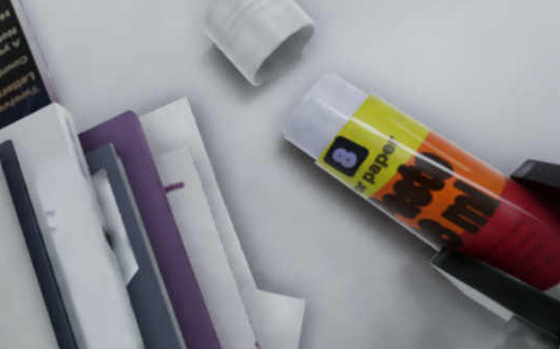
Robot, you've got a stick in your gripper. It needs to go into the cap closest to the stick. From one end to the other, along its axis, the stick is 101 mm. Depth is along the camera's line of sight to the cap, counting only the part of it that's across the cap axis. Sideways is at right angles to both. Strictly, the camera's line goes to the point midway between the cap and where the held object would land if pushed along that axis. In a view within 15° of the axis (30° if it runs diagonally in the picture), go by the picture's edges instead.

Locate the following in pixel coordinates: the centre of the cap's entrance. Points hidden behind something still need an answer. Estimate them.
(283, 56)
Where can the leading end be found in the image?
(303, 103)
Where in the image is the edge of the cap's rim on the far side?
(288, 63)
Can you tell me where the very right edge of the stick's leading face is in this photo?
(326, 73)
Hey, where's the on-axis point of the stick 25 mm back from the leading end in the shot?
(365, 144)
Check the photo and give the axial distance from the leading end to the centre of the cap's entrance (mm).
18.0
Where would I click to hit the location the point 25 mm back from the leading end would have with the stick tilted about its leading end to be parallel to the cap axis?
(352, 156)
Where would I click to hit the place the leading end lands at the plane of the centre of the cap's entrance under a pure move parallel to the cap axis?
(271, 67)
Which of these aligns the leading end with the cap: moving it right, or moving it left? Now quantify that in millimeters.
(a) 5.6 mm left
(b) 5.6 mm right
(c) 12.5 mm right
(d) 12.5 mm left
b
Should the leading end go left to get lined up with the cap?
No
